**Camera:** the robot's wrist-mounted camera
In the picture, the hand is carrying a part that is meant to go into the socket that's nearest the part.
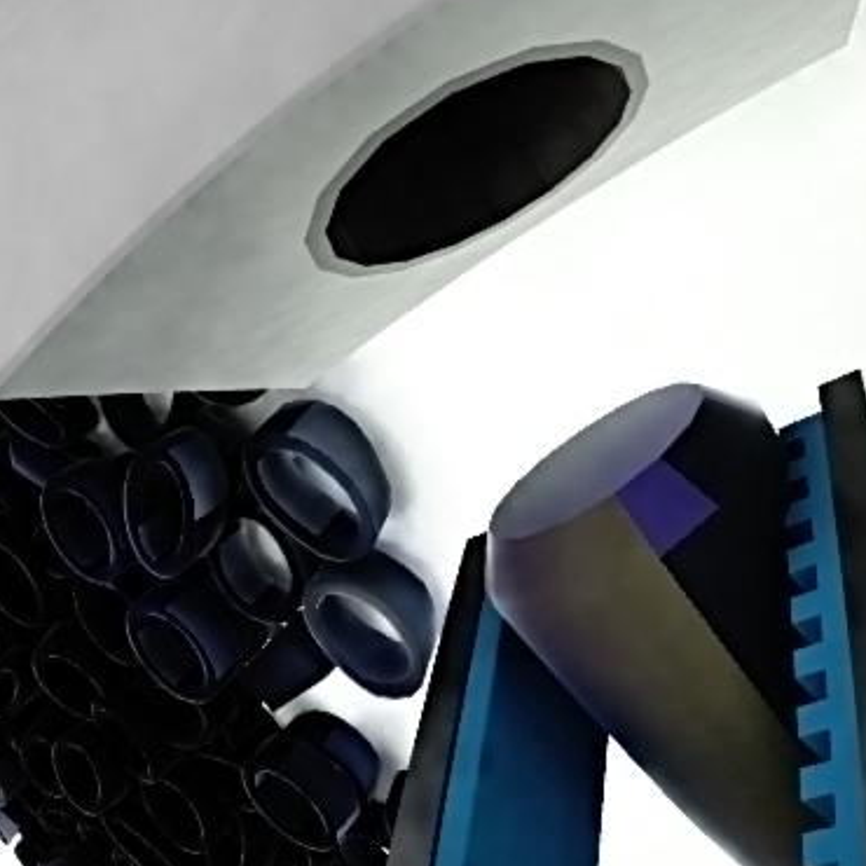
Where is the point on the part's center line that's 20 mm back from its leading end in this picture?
(724, 639)

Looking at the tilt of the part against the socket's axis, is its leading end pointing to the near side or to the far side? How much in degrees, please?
17° to the near side

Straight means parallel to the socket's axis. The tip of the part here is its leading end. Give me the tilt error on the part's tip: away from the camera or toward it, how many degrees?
Toward the camera, 17°

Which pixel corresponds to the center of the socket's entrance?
(483, 169)

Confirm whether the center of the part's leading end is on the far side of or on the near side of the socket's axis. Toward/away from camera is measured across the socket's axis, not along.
near side

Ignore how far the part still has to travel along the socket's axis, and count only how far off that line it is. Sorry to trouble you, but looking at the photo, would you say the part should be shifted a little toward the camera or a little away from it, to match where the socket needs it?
away

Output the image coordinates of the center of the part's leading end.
(589, 453)

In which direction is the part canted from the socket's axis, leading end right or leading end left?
left

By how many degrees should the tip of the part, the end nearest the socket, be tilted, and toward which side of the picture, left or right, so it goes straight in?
4° to the right

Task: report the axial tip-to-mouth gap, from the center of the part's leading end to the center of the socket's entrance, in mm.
25

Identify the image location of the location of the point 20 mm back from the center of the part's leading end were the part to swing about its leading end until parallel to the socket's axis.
(724, 673)

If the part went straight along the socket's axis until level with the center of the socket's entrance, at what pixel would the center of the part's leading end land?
(427, 183)

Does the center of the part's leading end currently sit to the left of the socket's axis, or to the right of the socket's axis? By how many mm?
4 mm left

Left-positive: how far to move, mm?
-4 mm

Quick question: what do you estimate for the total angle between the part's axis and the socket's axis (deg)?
17
